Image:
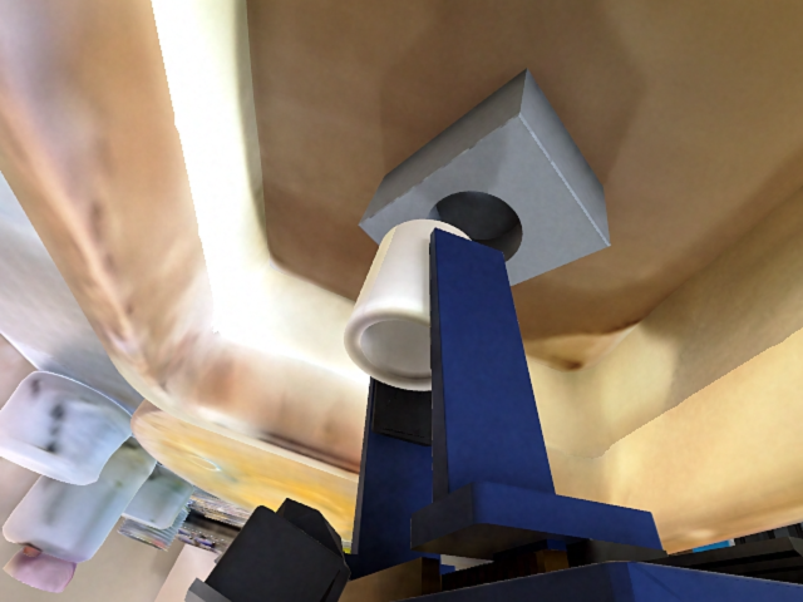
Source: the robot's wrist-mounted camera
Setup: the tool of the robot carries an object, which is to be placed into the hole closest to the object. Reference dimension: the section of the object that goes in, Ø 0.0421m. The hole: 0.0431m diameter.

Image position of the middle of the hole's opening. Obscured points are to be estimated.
(472, 233)

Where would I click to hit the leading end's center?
(429, 261)

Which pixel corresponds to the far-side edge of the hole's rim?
(461, 268)

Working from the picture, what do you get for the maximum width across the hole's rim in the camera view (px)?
98 px

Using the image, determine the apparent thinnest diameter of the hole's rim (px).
78 px

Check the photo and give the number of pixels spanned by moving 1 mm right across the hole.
2.3

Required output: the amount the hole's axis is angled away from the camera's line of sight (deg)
38°

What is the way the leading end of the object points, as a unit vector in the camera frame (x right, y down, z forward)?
[0.22, -0.70, 0.69]

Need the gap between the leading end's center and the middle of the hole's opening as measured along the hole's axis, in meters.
0.0265 m

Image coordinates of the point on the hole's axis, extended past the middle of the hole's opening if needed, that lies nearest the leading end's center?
(463, 273)

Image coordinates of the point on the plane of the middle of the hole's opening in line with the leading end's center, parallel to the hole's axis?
(441, 223)

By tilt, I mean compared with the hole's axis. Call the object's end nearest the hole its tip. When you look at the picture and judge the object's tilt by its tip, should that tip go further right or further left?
The tip should go further right.

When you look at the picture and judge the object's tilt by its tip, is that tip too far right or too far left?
The tip is too far left.

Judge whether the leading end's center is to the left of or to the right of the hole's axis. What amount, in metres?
left, 0.0145 m

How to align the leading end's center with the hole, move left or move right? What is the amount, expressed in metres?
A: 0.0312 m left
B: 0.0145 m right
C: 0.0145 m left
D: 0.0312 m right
B

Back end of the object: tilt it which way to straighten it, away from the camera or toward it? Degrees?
Away from the camera, 2°

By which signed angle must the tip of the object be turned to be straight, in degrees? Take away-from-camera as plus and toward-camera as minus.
-2°
